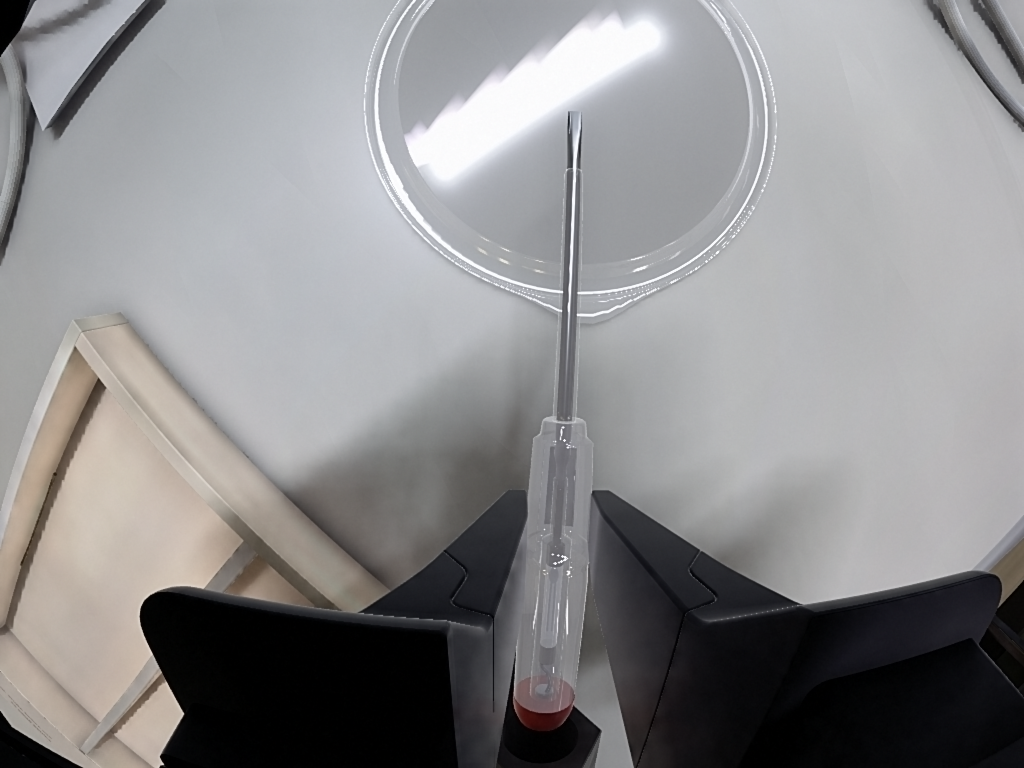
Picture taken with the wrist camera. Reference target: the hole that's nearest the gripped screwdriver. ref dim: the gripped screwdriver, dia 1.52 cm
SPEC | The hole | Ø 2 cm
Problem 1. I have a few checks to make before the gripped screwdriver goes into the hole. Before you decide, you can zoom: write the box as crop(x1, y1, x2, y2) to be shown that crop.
crop(420, 488, 700, 768)
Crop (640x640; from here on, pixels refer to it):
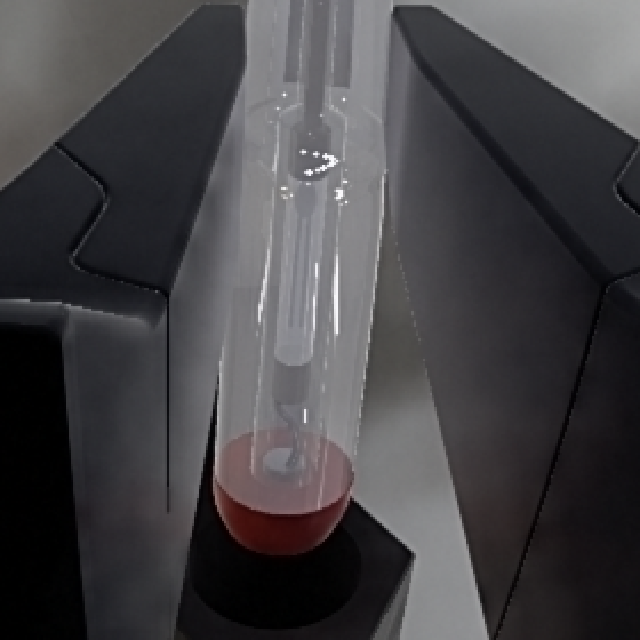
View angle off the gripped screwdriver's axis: 46.2°
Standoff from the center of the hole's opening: 6.9 mm
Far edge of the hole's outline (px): (279, 502)
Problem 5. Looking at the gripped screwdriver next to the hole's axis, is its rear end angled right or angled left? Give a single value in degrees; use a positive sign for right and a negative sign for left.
0.8
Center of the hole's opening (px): (274, 563)
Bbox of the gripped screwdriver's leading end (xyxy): [222, 488, 334, 561]
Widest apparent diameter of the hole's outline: 175 px
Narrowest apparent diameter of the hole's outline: 126 px
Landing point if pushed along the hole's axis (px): (275, 560)
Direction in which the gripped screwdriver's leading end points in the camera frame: [-0.04, 0.99, 0.13]
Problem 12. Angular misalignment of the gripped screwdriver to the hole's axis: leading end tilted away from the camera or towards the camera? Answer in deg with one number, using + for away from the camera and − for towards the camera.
-5.3
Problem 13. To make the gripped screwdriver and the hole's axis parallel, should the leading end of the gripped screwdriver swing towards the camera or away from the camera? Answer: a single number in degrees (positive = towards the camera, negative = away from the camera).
-5.3
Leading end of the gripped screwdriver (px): (278, 524)
